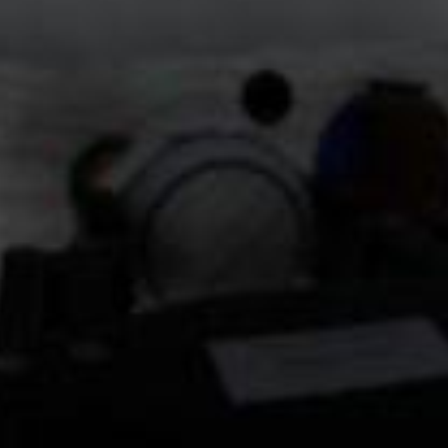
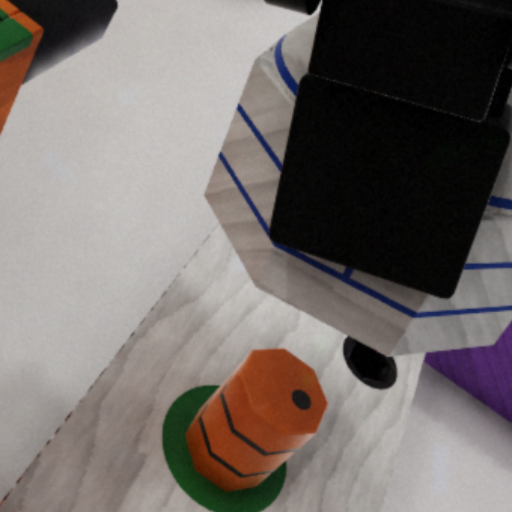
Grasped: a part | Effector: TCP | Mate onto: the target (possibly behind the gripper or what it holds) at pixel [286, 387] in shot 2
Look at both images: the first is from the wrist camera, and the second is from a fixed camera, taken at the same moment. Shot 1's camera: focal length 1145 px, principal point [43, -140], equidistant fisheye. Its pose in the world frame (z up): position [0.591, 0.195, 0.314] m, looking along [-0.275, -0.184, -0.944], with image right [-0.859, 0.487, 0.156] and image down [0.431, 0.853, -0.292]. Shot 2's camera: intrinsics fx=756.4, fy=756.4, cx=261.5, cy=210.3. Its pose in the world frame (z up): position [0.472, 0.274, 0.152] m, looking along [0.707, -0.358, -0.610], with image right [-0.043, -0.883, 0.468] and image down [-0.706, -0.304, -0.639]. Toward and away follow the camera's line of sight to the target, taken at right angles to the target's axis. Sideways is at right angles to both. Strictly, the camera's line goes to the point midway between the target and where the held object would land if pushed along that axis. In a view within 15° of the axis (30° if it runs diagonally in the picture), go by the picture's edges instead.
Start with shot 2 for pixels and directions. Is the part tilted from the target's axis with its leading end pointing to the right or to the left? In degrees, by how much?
11 degrees right

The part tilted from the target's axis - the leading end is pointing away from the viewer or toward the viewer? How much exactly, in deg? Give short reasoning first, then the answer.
Leading end at [358, 238]
10 mm back along its center line: [392, 175]
If it were straight, that would be at [404, 186]
The difference has a component of 2.0 px away from the viewer
At about 4.21 px/mm, that's 2.0 / 4.21 = 0.5 mm
Its tail end leans asin(0.5 / 10) = 3° that way, so its leading end points toward the viewer
Answer: 3 degrees toward

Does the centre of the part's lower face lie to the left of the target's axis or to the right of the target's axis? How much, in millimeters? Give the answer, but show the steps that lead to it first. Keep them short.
Leading end at [358, 238], target at [286, 387]
Gap along the axis ≈ 33.0 mm
Pushed straight on, it lands at [240, 372]
Its miss has a component of 44.0 px to the left
Scale that way ≈ 6.55 px/mm
Offset = 44.0 / 6.55 = 6.7 mm
Answer: 6.7 mm left
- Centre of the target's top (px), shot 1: [137, 183]
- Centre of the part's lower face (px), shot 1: [194, 216]
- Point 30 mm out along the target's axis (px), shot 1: [173, 179]
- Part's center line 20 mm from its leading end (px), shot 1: [217, 237]
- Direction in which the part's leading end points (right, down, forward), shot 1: [-0.08, 0.11, 0.99]
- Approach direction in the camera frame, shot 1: [-0.16, 0.29, 0.94]
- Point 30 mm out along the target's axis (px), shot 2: [397, 274]
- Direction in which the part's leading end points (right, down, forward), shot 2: [-0.34, 0.78, 0.53]
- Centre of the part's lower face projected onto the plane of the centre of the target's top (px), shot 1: [151, 215]

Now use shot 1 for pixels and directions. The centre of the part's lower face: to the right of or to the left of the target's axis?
Right

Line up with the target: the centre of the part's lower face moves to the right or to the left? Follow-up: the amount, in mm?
3.2 mm left
